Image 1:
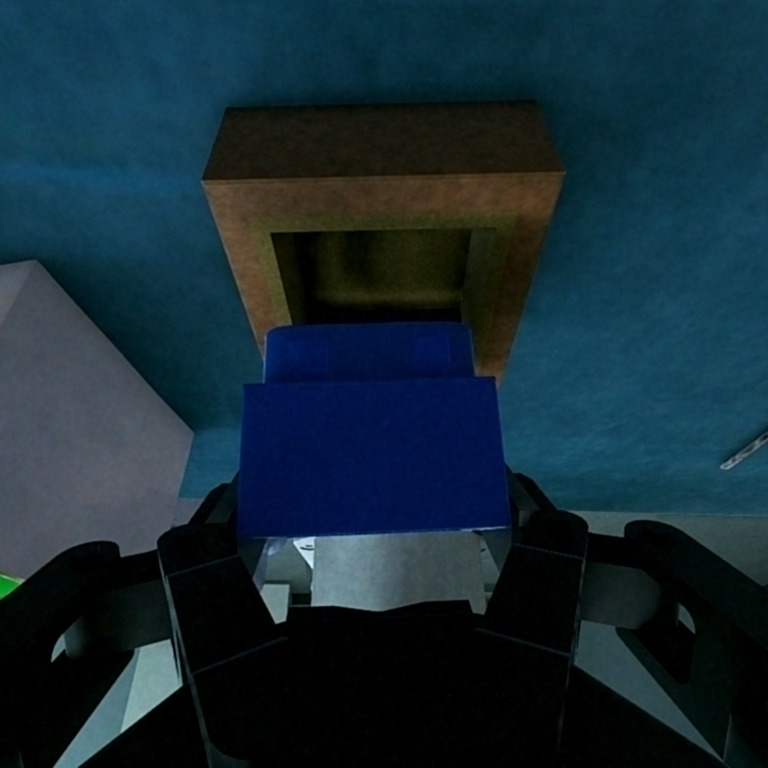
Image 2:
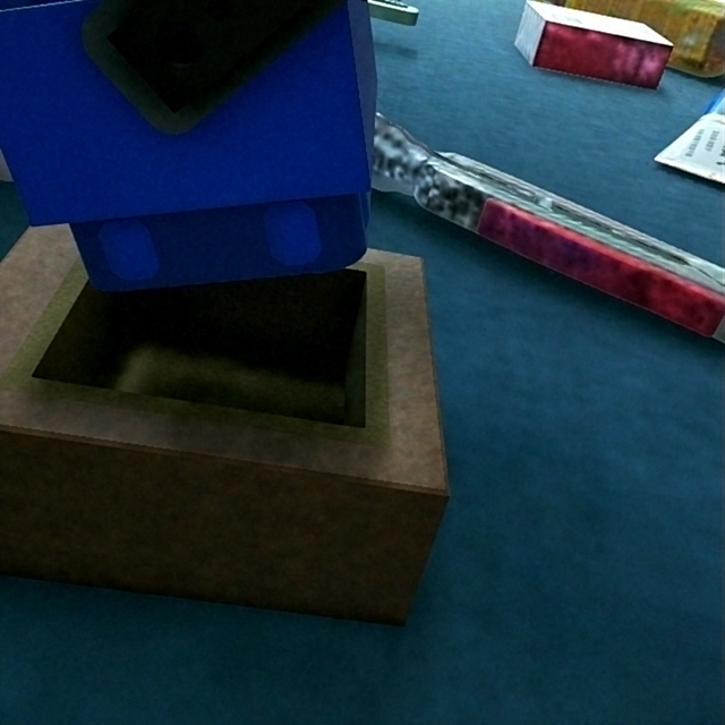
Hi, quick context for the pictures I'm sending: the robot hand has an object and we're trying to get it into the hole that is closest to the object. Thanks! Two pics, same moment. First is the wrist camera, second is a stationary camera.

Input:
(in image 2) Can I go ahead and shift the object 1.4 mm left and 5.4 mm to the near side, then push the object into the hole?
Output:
No. Swing the object's tail end 18.2 degrees right, pivoting on its leading end. Then make that move, and slide it straight in.
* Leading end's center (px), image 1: (369, 359)
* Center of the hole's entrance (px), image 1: (384, 309)
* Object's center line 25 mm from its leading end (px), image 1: (371, 435)
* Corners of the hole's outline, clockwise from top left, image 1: (269, 232), (497, 227), (468, 365), (303, 369)
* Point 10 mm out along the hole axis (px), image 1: (385, 331)
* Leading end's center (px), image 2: (243, 218)
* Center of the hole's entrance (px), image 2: (226, 315)
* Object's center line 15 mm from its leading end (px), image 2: (228, 154)
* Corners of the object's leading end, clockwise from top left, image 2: (151, 179), (373, 155), (366, 269), (80, 296)
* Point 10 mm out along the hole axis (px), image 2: (230, 279)
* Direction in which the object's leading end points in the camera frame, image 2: [0.13, 0.80, 0.58]
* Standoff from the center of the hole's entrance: 23.2 mm
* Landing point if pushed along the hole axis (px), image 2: (233, 304)
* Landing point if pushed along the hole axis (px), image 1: (369, 308)

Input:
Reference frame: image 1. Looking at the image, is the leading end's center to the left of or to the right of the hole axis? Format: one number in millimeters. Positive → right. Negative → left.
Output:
-5.5

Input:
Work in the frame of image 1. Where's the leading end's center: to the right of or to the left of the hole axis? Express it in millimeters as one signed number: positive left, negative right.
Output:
5.5
